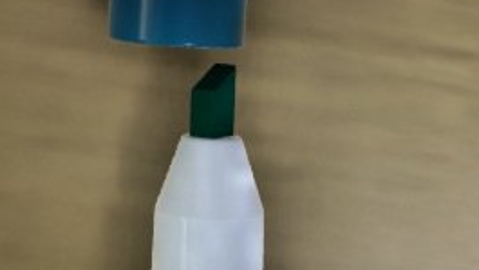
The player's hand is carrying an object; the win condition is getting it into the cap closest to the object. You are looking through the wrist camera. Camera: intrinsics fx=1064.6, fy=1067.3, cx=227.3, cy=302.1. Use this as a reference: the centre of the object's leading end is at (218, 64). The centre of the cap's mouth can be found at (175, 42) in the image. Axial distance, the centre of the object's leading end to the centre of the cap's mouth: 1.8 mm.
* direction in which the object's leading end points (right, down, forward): [0.04, -0.96, -0.28]
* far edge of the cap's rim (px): (177, 39)
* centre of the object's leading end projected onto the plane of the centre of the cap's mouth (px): (219, 46)
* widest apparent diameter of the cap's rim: 120 px
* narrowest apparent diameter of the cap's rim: 7 px
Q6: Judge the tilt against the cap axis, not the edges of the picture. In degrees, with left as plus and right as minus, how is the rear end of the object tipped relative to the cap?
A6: -2°
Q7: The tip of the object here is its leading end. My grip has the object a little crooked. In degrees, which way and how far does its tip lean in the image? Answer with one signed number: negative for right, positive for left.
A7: 2°
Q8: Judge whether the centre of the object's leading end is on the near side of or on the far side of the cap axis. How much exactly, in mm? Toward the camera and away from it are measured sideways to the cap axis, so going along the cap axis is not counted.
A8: Hard to tell from this view: somewhere between 7.0 mm to the near side and 8.0 mm to the far side. A closer look or another angle would help.
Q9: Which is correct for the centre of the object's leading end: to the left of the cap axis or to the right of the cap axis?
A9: right
